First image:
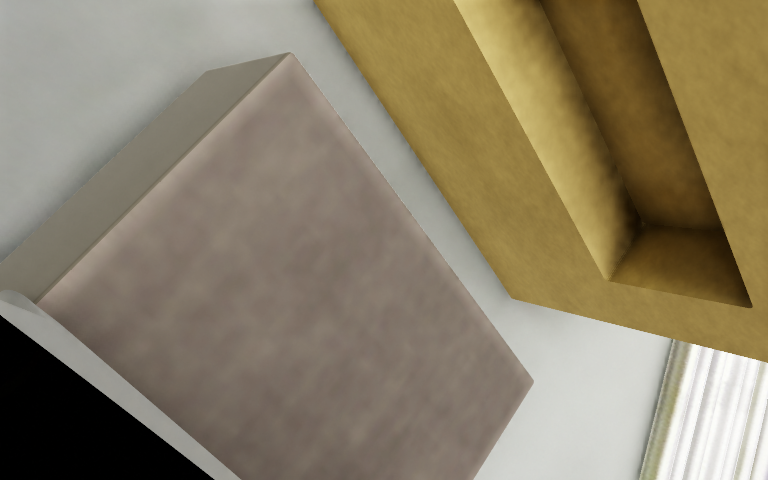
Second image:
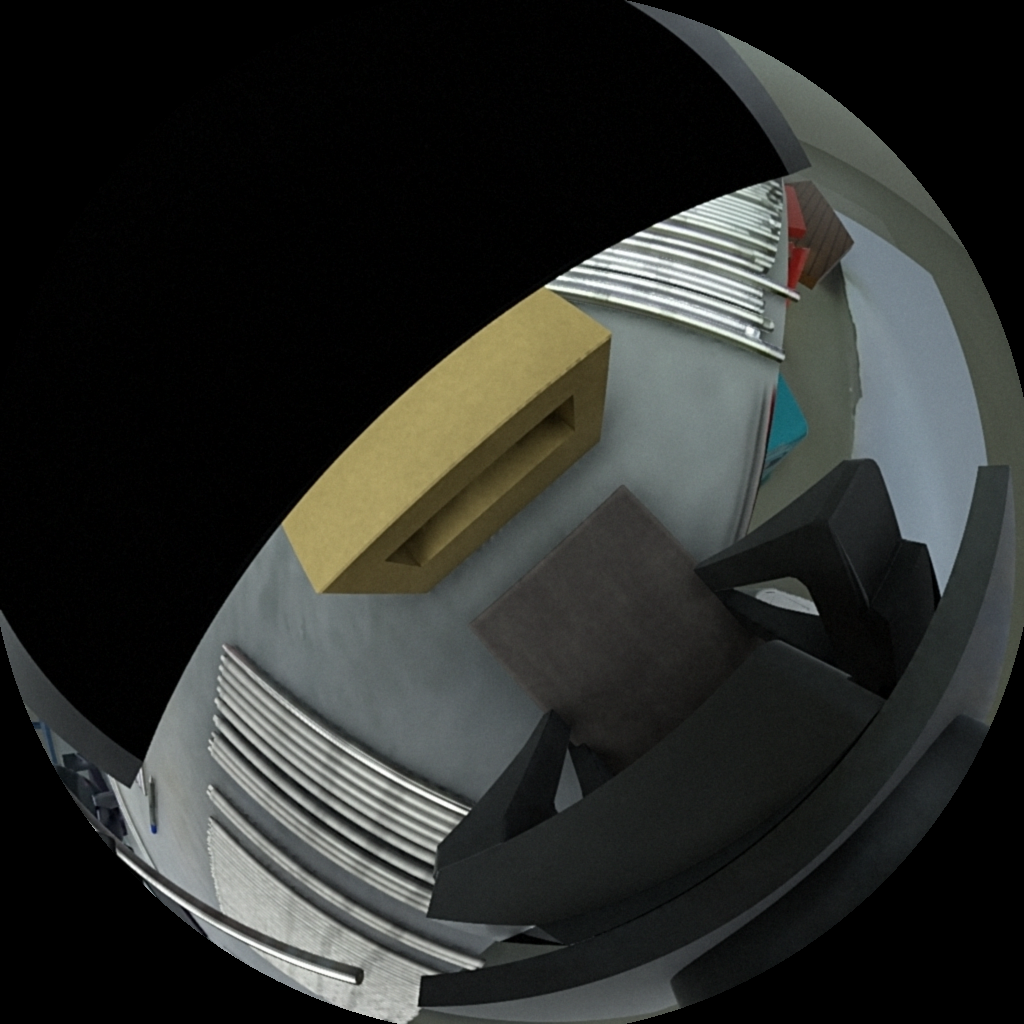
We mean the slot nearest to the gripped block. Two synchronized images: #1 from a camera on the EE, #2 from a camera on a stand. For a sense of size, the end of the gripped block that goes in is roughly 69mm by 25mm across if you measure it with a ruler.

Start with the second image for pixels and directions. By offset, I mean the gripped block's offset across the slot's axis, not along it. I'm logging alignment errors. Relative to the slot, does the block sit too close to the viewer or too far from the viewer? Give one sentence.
It sits too far from the viewer.

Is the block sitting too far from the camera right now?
Yes

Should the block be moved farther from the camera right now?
No
